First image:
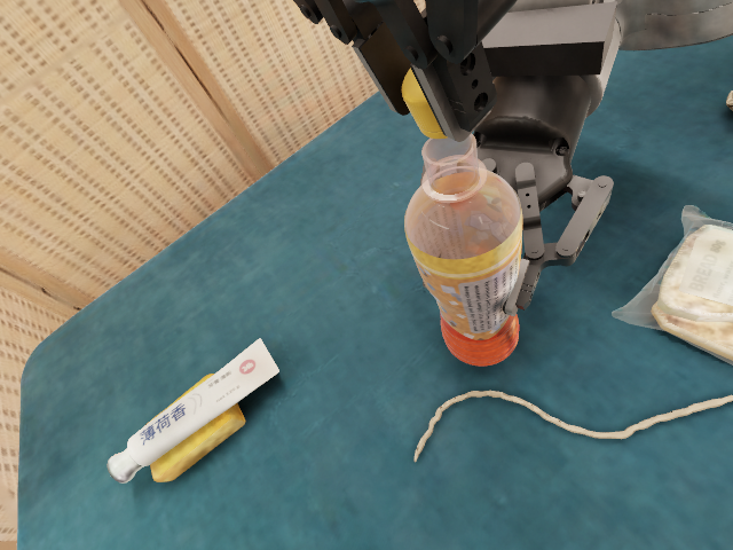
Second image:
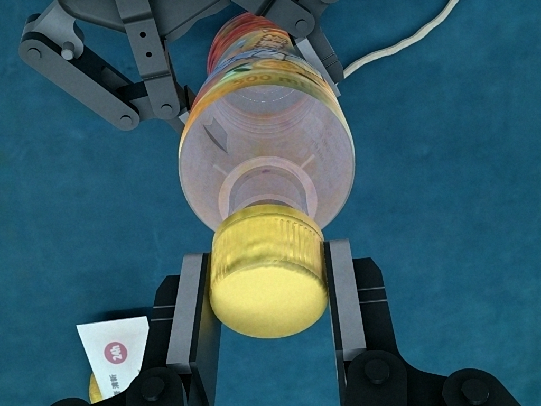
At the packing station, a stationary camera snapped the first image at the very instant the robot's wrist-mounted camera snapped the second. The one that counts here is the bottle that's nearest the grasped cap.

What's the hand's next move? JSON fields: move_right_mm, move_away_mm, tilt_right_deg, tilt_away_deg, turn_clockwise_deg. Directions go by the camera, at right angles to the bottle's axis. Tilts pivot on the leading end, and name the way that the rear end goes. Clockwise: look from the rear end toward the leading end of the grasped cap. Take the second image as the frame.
{"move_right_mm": 0.1, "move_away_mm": 4.5, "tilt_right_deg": 0, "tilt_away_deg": -14, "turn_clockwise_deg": 0}
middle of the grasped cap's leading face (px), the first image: (451, 109)
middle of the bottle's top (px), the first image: (448, 146)
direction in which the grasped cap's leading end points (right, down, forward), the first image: [0.51, 0.38, 0.77]
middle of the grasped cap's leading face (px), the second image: (268, 246)
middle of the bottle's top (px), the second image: (268, 232)
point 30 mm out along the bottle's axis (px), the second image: (268, 287)
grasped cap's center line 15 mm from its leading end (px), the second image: (268, 287)
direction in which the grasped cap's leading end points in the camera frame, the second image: [-0.01, -0.64, 0.76]
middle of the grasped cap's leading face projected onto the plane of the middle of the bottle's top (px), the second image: (268, 218)
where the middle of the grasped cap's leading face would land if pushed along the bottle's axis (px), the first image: (456, 141)
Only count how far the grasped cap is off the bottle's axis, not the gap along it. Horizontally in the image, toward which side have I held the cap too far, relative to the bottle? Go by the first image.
The right.
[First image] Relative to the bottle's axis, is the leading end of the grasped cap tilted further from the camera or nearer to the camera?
further
